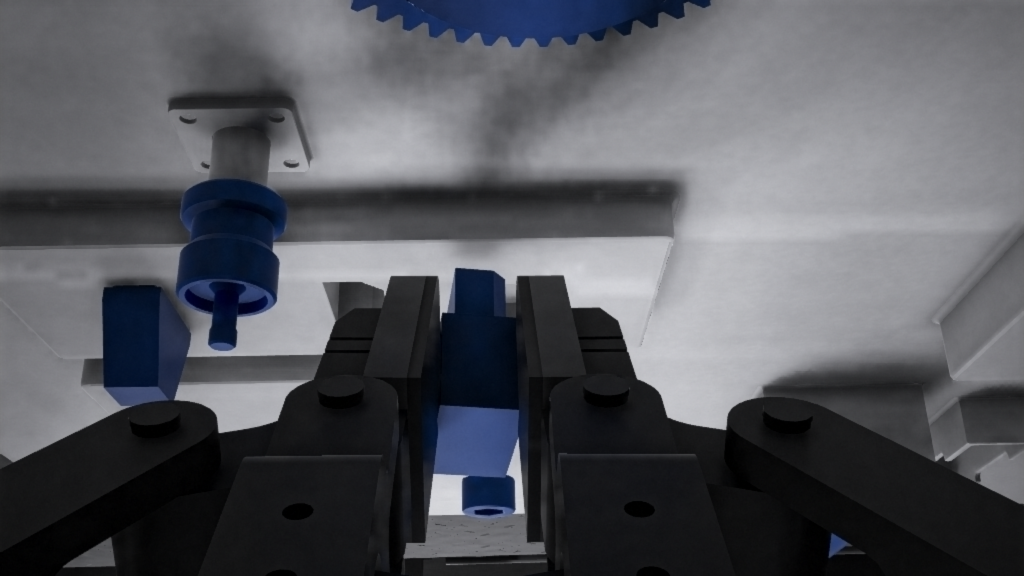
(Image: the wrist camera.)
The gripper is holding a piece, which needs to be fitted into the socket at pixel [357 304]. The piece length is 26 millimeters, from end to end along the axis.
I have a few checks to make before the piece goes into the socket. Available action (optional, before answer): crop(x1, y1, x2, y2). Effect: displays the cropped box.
crop(280, 40, 780, 540)
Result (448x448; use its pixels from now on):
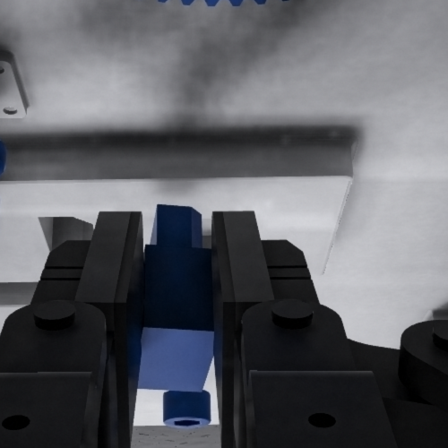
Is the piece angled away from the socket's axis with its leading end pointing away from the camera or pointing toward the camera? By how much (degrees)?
away, 11 deg
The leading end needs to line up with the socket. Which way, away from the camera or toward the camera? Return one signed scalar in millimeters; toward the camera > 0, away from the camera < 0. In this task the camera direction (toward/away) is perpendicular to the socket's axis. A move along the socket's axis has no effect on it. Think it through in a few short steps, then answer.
Leading end at [174, 233], socket at [69, 237]
Gap along the axis ≈ 8.9 mm
Pushed straight in, it lands at [174, 189]
Its miss has a component of 50.0 px toward the camera
Scale that way ≈ 2.21 px/mm
Offset = 50.0 / 2.21 = 22.6 mm
Answer: -22.6
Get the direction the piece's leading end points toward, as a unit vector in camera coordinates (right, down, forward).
[-0.02, -0.81, 0.59]
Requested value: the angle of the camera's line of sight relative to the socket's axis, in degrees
66 deg
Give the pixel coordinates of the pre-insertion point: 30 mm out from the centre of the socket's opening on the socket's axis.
[63, 382]
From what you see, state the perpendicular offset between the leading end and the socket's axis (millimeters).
30.1 mm
